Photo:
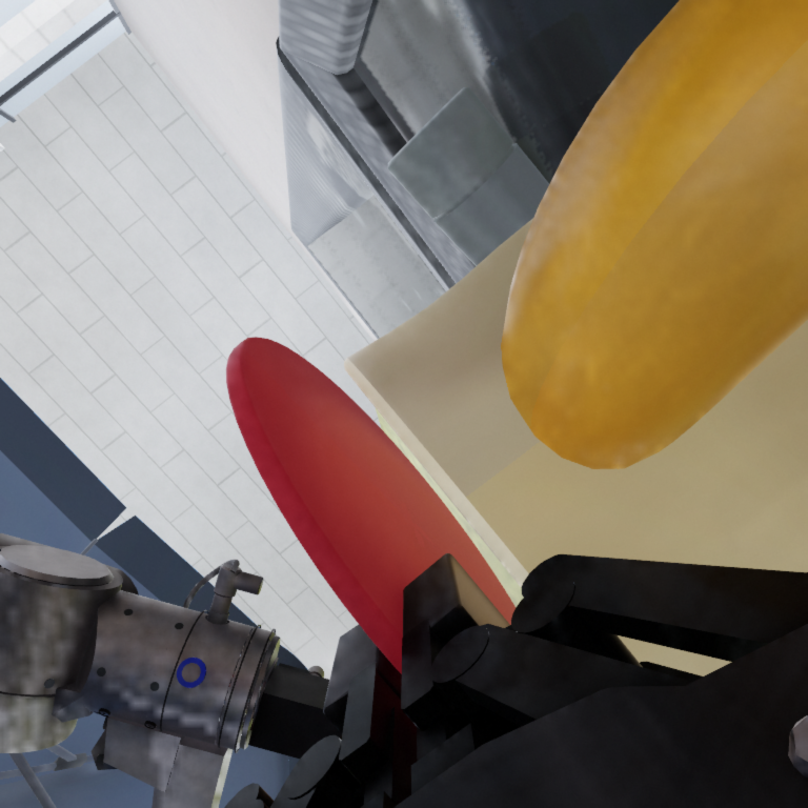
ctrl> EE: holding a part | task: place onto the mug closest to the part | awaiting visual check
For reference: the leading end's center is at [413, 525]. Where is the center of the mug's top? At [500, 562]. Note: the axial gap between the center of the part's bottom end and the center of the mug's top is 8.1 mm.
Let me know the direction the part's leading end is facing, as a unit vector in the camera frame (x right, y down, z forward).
[0.77, -0.63, -0.11]

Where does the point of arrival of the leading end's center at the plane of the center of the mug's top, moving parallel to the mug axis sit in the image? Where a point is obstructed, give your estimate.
[447, 497]

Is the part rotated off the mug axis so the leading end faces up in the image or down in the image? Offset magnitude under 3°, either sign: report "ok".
ok

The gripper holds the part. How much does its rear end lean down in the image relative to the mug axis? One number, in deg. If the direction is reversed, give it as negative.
-2

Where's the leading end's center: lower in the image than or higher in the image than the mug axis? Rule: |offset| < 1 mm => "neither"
Higher

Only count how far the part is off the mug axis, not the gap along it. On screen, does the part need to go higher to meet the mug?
No

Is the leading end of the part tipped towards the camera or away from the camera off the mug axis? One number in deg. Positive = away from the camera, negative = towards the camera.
-8

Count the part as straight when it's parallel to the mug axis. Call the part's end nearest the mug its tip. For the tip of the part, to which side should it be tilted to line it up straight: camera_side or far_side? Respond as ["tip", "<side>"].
["tip", "far_side"]
